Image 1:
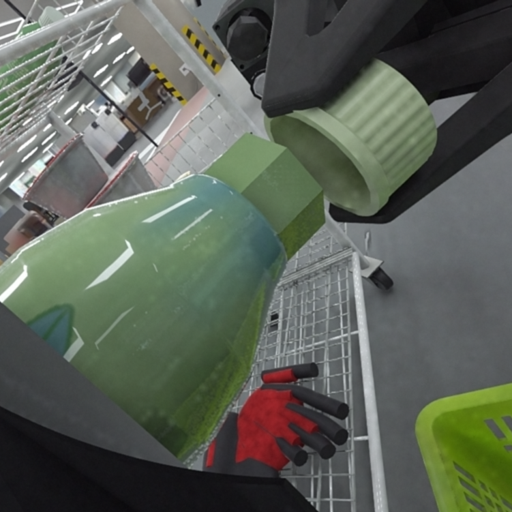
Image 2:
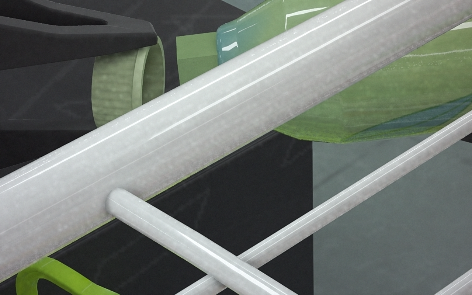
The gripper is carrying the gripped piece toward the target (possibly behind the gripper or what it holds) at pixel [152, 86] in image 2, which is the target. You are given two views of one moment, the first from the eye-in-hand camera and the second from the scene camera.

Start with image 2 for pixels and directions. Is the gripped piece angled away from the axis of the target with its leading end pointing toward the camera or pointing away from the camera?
toward
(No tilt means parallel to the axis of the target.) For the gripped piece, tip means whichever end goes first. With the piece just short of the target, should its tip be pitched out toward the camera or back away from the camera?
Back away from the camera
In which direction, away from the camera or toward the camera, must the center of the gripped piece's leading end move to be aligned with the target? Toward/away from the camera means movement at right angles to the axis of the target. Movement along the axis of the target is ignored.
away
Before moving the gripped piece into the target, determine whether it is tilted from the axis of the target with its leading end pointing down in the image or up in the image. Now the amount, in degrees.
11° down
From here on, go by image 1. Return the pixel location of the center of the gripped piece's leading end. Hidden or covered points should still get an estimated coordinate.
(275, 183)
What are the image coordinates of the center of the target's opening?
(317, 163)
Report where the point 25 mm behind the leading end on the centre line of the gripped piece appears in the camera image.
(196, 263)
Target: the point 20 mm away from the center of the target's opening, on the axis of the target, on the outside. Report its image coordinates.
(252, 229)
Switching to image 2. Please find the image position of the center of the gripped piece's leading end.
(182, 77)
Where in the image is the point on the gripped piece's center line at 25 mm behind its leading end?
(261, 68)
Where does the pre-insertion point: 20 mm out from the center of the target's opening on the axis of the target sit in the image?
(215, 91)
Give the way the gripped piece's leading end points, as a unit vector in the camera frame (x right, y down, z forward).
[-0.99, 0.11, 0.05]
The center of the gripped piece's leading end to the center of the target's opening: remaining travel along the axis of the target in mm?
10 mm
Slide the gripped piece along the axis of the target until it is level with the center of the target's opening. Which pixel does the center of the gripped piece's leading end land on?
(152, 74)
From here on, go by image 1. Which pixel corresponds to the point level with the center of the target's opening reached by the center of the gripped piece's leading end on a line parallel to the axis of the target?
(308, 150)
